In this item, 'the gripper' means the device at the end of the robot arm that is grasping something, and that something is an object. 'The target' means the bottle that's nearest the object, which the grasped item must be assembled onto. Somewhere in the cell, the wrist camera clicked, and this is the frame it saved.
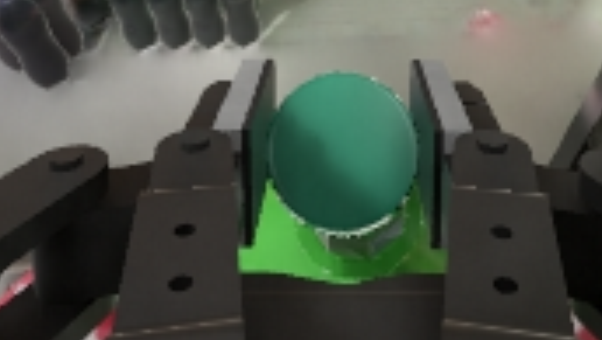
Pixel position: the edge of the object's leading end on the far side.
(341,84)

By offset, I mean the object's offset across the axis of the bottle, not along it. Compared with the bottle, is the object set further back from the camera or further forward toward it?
Further forward

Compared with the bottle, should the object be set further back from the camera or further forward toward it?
Further back

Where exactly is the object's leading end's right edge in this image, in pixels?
(415,157)

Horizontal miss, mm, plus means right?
-3.3 mm

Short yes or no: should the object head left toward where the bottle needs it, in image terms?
No

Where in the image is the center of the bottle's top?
(357,187)

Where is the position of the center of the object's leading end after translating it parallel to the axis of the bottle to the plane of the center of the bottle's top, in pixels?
(343,196)

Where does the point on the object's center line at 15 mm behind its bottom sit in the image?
(342,148)

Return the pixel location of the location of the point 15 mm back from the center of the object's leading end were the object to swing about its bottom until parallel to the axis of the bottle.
(341,125)

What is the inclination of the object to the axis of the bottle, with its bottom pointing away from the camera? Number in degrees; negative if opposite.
17.3

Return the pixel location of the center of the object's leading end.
(342,157)

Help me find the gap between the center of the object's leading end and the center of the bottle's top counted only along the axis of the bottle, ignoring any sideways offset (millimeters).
21.9 mm
